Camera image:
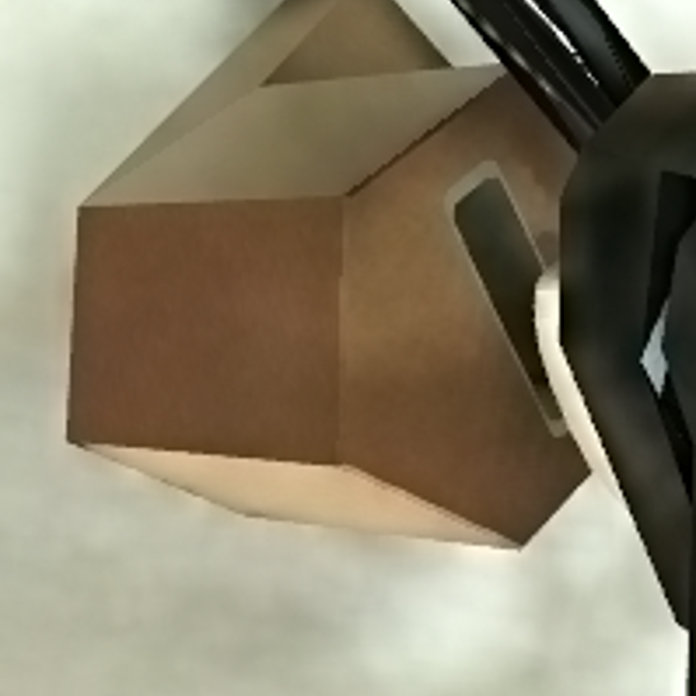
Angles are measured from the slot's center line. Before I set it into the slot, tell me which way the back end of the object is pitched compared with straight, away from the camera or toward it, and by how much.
Away from the camera by 8°
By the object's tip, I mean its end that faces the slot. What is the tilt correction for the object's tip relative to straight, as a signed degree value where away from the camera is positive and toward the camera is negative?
+8°
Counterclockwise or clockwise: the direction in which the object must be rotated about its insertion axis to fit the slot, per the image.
counterclockwise
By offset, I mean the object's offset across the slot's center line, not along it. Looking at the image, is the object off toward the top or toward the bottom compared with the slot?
It's off toward the bottom of the image.
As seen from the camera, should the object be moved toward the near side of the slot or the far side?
far
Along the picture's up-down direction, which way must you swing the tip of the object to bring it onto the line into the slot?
Upward
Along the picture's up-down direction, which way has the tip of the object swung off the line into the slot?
Downward
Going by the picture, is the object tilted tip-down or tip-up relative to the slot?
tip-down
